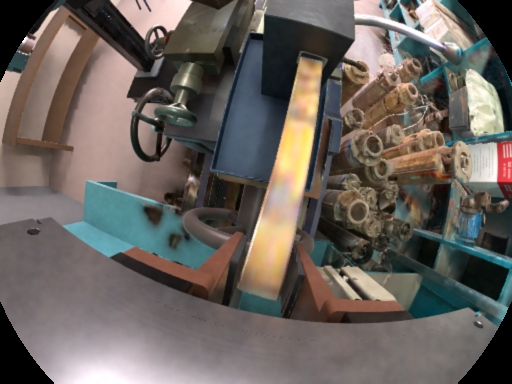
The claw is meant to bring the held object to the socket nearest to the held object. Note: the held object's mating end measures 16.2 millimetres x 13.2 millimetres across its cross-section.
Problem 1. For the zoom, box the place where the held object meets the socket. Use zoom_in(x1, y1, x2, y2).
zoom_in(260, 30, 370, 140)
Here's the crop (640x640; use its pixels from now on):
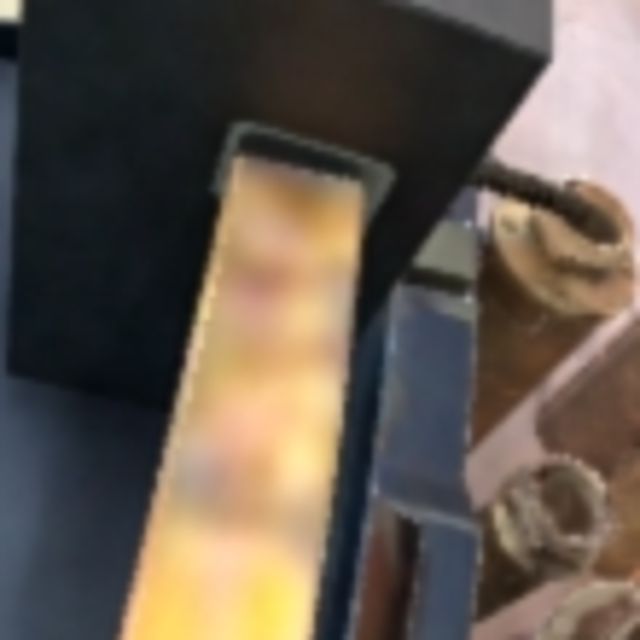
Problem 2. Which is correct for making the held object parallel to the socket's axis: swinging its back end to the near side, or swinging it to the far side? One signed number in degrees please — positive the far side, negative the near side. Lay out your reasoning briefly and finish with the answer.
Leading end at (292, 199)
50 mm back along its center line: (228, 541)
If it were straight, that would be at (220, 568)
The difference has a component of 23.5 px to the near side
At about 3.25 px/mm, that's 23.5 / 3.25 = 7.2 mm
Its back end leans asin(7.2 / 50) = 8° that way, so its leading end points to the far side
Answer: +8
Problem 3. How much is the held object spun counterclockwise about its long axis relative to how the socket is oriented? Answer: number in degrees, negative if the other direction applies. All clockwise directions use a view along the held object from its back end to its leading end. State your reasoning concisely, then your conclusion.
Across its leading end, its midline runs from (228, 184) to (356, 215)
Matched to the socket, that would run from (229, 180) to (354, 219)
So it's rolled about 5° counterclockwise
Answer: +5
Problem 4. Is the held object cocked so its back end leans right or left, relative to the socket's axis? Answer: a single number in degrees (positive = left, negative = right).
0
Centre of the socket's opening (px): (300, 181)
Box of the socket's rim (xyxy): [221, 127, 386, 231]
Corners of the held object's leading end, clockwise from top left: (235, 146), (368, 178), (345, 249), (222, 219)
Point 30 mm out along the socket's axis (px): (264, 381)
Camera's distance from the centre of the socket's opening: 14.6 cm
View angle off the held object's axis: 43°
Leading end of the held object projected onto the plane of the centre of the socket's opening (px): (296, 178)
